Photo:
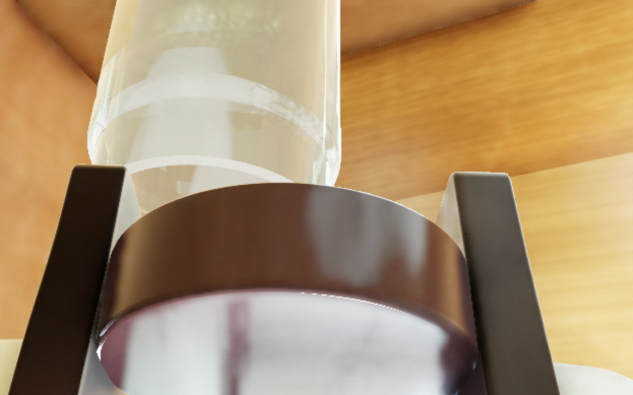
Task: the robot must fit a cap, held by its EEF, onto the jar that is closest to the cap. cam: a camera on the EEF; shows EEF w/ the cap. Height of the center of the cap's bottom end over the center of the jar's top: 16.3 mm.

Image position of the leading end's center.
[285, 287]

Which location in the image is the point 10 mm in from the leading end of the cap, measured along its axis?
[283, 362]

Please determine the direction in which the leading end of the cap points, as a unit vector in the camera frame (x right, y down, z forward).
[0.06, -0.84, 0.54]

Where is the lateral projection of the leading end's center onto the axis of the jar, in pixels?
[197, 325]

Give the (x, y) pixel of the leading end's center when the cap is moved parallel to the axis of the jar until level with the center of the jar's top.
[289, 179]

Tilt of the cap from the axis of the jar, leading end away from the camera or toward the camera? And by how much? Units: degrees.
Away, 4°

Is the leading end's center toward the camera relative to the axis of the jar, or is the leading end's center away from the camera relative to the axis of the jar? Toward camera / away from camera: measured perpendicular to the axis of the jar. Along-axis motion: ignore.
Toward

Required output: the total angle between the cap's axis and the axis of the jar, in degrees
4°
